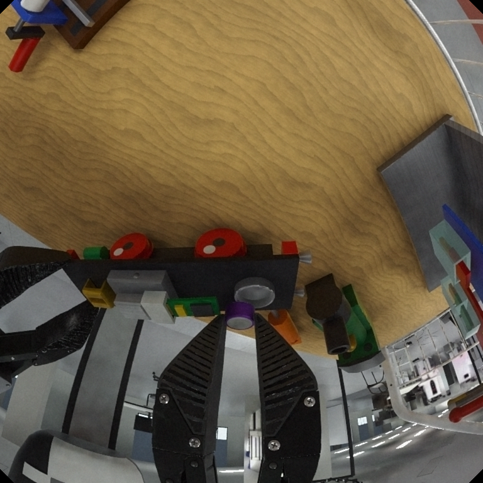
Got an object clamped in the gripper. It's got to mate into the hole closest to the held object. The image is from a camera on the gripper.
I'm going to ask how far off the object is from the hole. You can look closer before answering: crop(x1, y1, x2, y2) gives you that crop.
crop(190, 250, 310, 370)
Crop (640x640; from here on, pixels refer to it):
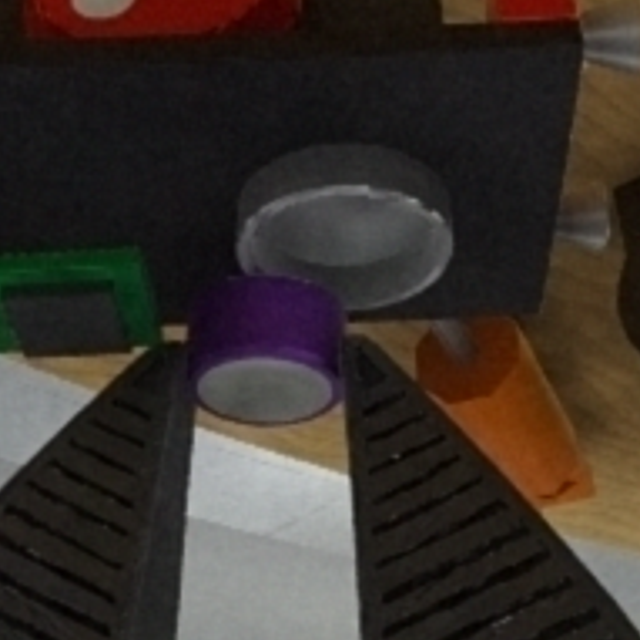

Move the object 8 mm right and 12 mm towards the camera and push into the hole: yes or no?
Yes. It's already straight, so go ahead.

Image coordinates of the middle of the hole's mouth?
(344, 254)

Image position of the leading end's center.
(267, 315)

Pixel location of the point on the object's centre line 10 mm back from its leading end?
(264, 391)

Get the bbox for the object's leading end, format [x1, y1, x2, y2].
[188, 270, 346, 355]

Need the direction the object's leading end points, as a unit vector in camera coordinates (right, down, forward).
[0.02, -0.65, 0.76]

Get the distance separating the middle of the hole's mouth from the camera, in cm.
13.0 cm

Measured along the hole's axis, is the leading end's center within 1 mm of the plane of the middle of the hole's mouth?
Yes

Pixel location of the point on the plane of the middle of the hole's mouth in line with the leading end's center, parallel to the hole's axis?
(267, 313)

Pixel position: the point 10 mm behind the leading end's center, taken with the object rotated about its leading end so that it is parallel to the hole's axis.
(265, 392)

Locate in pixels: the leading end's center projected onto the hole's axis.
(344, 255)
